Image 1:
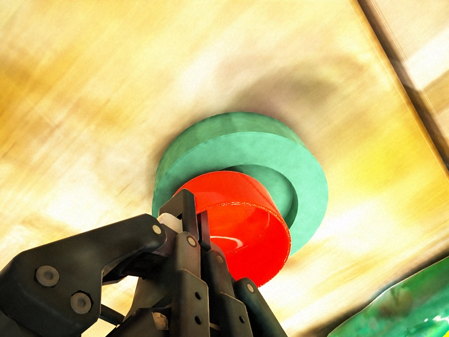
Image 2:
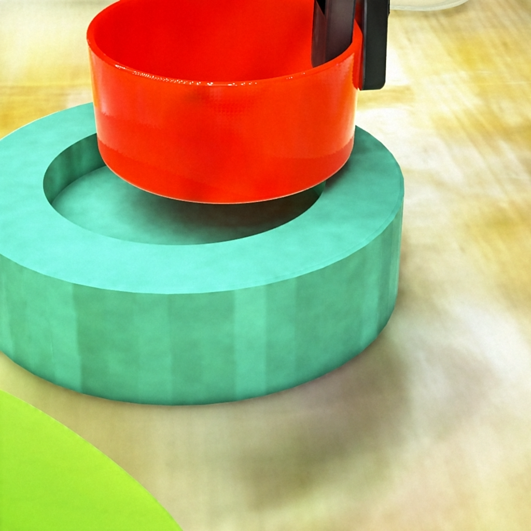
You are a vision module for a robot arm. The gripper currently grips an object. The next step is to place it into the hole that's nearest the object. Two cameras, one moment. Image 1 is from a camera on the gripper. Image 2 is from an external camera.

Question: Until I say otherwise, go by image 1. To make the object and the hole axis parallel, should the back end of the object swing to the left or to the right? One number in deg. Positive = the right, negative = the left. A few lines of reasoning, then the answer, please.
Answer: Leading end at (220,216)
30 mm back along its center line: (227,249)
If it were straight, that would be at (226,250)
The difference has a component of 1.2 px to the right
At about 1.74 px/mm, that's 1.2 / 1.74 = 0.7 mm
Its back end leans asin(0.7 / 30) = 1° that way, so its leading end points to the left
So: -1

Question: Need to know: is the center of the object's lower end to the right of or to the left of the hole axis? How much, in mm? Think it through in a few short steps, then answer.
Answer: Leading end at (220,216), hole at (242,213)
Gap along the axis ≈ 3.8 mm
Pushed straight in, it lands at (219,212)
Its miss has a component of 22.3 px to the left
Scale that way ≈ 1.49 px/mm
Offset = 22.3 / 1.49 = 15.0 mm
So: 15.0 mm left

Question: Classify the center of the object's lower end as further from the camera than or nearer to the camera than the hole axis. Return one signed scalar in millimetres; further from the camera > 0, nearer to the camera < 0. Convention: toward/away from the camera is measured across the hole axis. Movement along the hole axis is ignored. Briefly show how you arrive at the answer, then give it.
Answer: Image 1: leading end at (220,216), hole at (242,213)
Image 2: leading end at (226,144), hole at (185,174)
Let g be the gap along the axis, d the offset away from image 1's camera, and s the offset to the right in image 1
s ≈ -15.0 mm
In image 1 it looks -2.1 mm out along the axis: 0.65 g + 0.76 d + 0.04 s = -2.1
In image 2 it looks 11.8 mm across the axis (right is positive): -0.87 d - 0.49 s = 11.8
Solving: g = 3.7 mm, d = -5.1 mm
So: -5.1
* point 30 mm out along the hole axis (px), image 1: (251,245)
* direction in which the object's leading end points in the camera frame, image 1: [-0.15, -0.49, 0.86]
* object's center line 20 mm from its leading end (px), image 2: (225,78)
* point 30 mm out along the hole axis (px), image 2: (181,72)
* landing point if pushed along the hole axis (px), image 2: (226,156)
